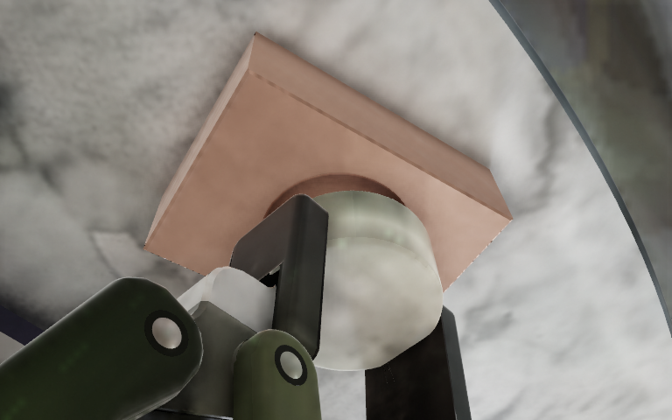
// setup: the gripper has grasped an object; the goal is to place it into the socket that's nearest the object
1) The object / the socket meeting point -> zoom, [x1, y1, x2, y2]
[210, 80, 540, 410]
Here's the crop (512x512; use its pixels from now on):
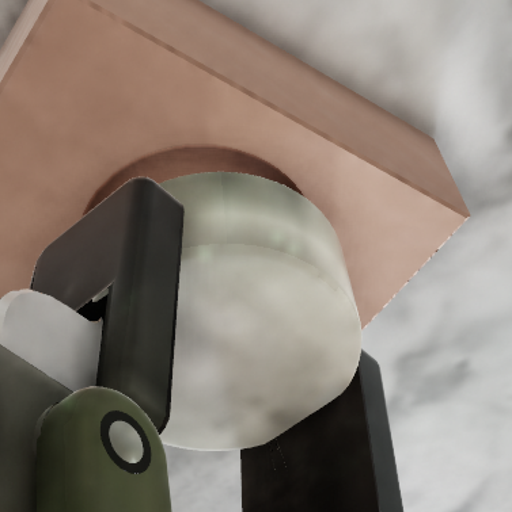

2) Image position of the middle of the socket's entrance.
(197,247)

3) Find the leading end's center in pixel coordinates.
(215,278)

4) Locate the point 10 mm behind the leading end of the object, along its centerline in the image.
(219,326)

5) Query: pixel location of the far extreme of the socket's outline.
(204,337)

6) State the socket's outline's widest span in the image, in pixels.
238 px

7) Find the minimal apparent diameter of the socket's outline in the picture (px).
191 px

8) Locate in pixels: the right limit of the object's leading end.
(344,269)

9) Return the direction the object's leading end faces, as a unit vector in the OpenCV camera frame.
[-0.04, -0.57, 0.82]

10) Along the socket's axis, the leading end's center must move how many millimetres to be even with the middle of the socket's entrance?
13.9 mm

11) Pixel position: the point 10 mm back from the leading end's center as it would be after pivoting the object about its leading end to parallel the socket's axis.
(219,324)

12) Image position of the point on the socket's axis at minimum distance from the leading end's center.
(200,303)

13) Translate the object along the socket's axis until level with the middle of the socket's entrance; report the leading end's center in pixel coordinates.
(210,223)

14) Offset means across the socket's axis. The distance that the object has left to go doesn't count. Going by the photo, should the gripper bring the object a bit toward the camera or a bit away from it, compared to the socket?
A bit away from the camera, 4.4 mm.

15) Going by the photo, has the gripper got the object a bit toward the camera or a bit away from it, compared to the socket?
A bit toward the camera, 4.4 mm.

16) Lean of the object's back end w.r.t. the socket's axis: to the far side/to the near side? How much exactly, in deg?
Far side, 1 deg

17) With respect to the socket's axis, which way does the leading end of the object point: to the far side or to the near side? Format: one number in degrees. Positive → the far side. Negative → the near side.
-1

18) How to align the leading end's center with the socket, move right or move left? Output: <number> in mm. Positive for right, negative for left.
-2.3

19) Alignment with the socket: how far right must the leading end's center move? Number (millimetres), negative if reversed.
-2.3
